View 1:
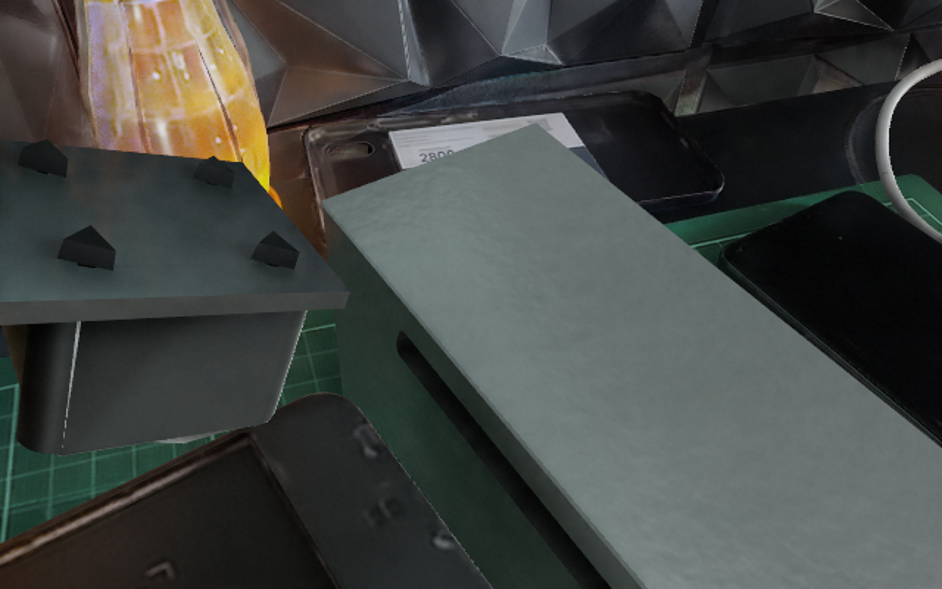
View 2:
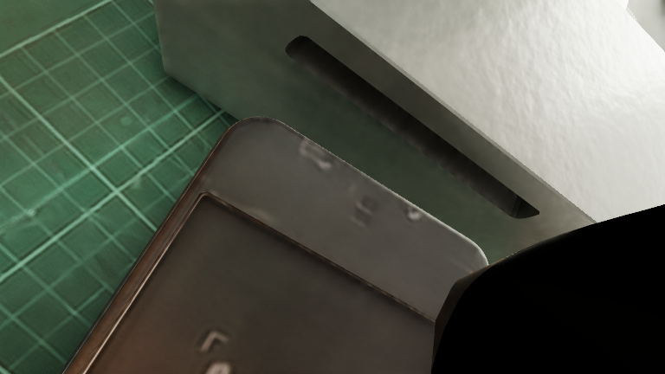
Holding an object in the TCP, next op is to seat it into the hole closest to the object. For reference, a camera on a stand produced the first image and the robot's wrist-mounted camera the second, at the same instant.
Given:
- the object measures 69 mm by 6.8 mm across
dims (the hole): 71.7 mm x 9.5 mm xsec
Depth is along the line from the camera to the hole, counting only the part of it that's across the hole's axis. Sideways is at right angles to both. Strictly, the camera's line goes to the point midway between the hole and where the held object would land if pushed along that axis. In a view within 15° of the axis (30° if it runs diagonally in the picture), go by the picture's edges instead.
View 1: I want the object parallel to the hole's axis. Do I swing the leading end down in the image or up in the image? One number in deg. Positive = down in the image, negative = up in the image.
0
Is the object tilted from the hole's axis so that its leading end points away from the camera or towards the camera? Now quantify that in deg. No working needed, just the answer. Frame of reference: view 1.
0°
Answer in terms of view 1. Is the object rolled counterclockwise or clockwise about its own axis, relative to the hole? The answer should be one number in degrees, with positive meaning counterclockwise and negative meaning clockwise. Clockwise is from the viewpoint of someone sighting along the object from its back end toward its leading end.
5
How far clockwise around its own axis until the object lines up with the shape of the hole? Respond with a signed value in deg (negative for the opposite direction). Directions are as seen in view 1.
5
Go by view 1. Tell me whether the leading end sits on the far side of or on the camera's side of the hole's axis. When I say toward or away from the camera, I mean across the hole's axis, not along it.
far side
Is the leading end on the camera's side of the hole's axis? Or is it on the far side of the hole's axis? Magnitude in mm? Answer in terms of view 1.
far side, 6 mm
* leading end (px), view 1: x=431, y=503
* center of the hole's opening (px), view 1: x=499, y=467
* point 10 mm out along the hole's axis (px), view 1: x=453, y=495
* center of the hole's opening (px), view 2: x=422, y=139
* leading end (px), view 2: x=379, y=182
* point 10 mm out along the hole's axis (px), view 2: x=405, y=176
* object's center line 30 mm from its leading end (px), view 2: x=318, y=307
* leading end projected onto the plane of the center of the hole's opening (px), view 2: x=401, y=138
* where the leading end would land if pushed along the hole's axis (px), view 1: x=488, y=469
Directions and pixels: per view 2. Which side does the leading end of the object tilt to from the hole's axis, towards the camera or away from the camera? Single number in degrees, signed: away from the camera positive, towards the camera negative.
0
